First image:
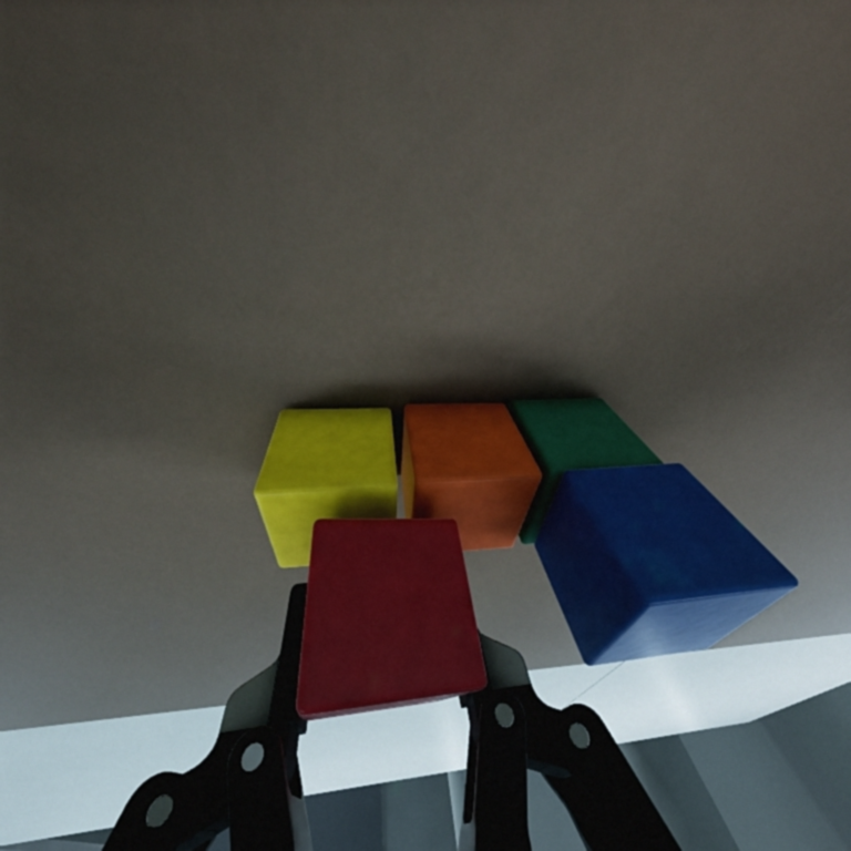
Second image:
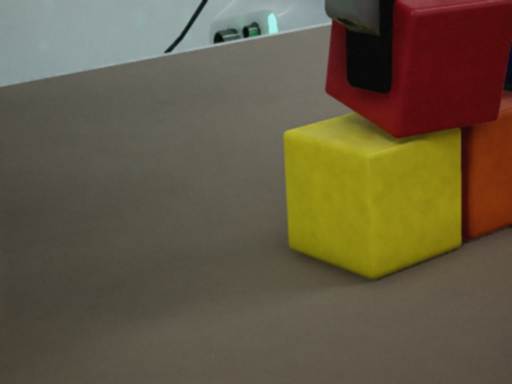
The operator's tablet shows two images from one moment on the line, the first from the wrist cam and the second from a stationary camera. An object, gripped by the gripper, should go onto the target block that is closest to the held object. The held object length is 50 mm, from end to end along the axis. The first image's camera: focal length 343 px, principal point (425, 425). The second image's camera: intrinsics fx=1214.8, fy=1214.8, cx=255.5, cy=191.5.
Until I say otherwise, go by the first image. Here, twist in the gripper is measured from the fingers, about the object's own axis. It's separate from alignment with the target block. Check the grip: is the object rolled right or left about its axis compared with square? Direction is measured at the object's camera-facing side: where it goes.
right

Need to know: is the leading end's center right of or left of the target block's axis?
right

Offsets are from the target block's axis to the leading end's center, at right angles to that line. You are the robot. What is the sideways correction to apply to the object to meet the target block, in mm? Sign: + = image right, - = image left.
-17.9 mm

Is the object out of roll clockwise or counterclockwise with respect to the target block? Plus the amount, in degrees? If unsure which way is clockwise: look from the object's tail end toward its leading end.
clockwise, 9 deg

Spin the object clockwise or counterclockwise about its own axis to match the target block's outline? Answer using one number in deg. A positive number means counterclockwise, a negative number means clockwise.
9

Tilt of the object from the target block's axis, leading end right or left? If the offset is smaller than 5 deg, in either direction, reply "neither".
neither

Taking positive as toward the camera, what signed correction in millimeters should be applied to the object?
+2.3 mm

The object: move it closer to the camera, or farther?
Closer

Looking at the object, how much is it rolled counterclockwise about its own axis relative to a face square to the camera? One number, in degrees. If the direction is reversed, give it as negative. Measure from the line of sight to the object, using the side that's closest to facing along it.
-9

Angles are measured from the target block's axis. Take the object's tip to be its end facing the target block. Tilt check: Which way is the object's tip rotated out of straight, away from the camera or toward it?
The tip is rotated 11° toward the camera.

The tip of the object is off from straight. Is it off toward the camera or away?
toward
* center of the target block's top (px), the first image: (333, 531)
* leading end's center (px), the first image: (379, 545)
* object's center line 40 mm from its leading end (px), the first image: (383, 667)
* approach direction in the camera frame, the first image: [-0.13, -0.62, 0.78]
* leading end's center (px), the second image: (409, 107)
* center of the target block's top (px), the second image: (371, 128)
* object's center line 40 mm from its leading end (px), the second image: (423, 9)
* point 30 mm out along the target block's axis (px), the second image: (369, 52)
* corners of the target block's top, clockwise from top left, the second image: (281, 130), (373, 106), (462, 126), (369, 154)
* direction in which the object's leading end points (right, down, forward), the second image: [-0.07, 0.89, 0.44]
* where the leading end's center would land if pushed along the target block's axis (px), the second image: (409, 120)
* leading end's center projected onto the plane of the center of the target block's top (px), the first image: (378, 533)
